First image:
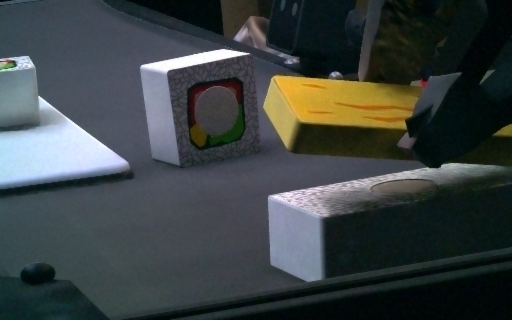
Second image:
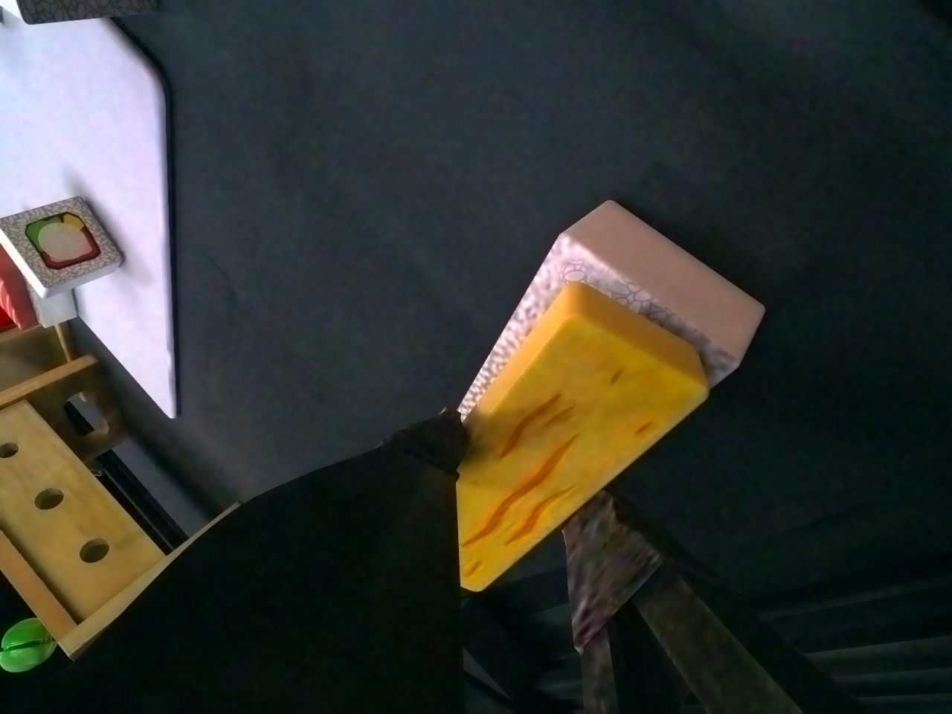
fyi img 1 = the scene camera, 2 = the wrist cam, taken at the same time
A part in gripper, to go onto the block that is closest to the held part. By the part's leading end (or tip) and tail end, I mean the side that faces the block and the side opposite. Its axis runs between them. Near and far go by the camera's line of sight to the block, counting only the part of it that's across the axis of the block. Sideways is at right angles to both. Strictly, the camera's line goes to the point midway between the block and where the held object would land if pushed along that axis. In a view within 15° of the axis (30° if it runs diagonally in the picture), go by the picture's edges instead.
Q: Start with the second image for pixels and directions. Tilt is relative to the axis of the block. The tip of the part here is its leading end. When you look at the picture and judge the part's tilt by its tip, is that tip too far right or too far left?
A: The tip is too far left.
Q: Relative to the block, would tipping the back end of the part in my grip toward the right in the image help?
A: No
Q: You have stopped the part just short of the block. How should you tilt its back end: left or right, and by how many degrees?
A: Left, 25°
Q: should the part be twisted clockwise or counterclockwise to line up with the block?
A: counterclockwise
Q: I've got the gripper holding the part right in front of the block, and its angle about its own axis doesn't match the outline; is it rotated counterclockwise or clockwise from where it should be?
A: It's rotated 4° clockwise from where it should be.
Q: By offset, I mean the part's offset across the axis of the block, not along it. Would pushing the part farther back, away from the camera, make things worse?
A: Yes
